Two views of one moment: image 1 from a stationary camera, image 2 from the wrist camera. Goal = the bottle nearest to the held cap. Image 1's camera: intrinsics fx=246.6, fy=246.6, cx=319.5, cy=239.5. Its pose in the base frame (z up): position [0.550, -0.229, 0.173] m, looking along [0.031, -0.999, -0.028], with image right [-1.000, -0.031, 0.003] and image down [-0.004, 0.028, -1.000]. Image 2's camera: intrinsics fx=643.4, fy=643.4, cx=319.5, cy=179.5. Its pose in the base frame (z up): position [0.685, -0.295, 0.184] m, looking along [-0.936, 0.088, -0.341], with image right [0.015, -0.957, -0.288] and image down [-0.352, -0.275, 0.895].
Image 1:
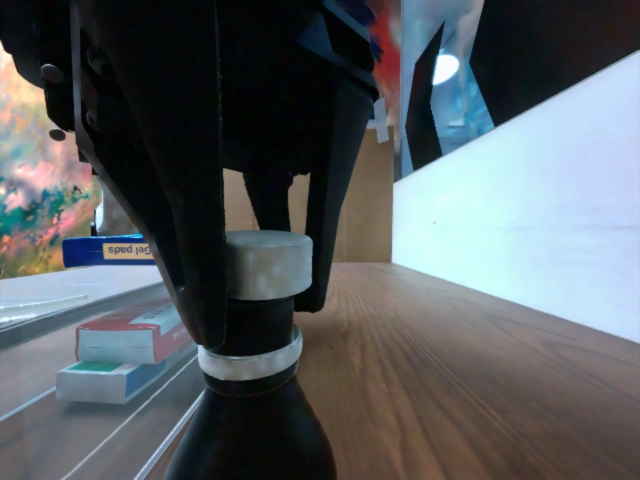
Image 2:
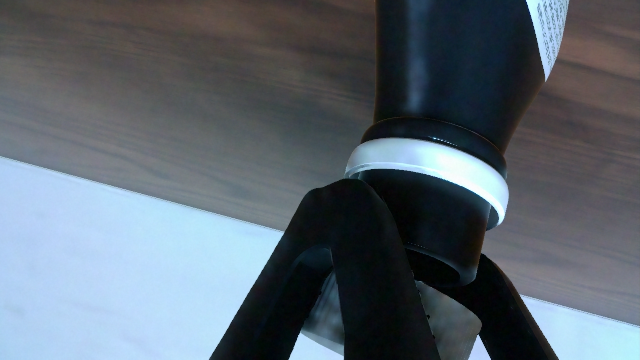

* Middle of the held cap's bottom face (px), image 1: [261, 280]
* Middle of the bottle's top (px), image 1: [252, 295]
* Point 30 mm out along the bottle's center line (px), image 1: [252, 196]
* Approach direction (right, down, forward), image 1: [0.00, 1.00, 0.03]
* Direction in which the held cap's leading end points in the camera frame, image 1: [-0.05, 0.99, 0.16]
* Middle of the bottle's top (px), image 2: [404, 264]
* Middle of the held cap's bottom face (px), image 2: [399, 291]
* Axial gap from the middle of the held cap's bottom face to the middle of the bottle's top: 4.4 mm
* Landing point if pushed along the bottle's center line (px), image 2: [405, 268]
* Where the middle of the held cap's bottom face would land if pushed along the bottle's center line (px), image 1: [261, 294]

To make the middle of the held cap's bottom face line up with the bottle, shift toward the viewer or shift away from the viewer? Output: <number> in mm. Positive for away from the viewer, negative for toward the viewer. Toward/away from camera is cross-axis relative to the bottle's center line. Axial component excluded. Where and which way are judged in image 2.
-2.7

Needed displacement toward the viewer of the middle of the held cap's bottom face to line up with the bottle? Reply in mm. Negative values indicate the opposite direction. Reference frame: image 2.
2.7

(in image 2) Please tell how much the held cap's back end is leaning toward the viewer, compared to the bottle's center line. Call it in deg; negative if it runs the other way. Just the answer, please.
-2

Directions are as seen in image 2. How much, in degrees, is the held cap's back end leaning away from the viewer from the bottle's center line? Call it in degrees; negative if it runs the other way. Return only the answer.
2

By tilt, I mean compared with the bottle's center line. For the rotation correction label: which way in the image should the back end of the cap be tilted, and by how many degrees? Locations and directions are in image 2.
Right, 8°

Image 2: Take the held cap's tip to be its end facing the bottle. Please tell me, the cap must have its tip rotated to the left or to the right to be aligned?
To the left.
